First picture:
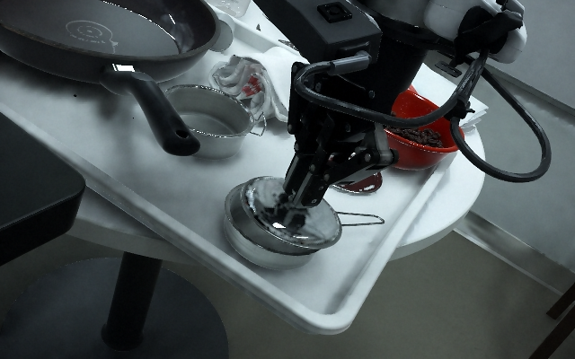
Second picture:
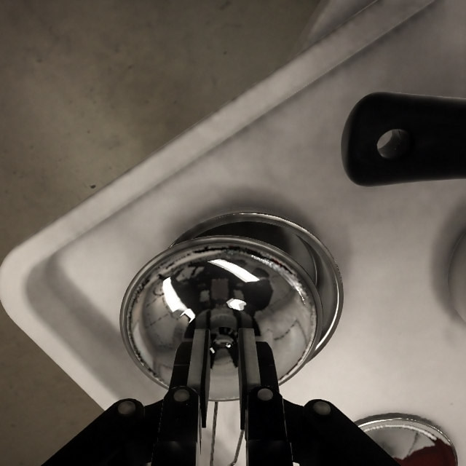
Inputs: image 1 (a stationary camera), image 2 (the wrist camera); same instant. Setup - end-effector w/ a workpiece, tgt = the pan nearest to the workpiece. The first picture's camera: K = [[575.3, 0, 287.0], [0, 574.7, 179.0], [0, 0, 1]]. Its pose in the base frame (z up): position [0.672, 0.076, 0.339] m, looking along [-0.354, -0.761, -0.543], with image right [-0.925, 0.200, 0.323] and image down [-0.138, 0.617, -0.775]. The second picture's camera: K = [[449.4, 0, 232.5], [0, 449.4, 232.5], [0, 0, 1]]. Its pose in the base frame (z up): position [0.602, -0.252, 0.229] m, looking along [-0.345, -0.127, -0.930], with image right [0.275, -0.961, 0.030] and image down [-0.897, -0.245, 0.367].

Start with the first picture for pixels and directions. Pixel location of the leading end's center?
[291, 211]

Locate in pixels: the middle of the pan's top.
[278, 215]

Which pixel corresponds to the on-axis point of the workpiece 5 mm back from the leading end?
[293, 207]

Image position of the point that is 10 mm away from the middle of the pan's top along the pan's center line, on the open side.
[281, 207]

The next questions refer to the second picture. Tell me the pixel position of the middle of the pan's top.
[246, 305]

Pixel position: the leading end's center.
[222, 324]

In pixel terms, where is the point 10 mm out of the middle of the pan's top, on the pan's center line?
[247, 315]

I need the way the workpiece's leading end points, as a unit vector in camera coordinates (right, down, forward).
[-0.04, -0.44, 0.90]

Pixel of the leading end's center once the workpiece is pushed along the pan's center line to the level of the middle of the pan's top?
[222, 307]

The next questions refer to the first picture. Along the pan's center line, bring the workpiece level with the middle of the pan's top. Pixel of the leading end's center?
[285, 224]

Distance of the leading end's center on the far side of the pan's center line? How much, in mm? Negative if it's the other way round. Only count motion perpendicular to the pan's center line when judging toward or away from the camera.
-8.3

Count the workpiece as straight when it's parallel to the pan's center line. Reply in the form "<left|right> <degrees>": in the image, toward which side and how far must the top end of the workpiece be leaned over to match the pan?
left 3

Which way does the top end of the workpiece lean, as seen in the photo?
Right

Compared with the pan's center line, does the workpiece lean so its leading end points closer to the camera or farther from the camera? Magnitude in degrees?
3° closer

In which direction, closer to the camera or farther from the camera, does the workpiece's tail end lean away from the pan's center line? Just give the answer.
farther

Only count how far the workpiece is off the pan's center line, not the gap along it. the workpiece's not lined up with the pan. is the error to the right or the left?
to the right

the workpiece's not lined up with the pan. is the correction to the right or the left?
to the left
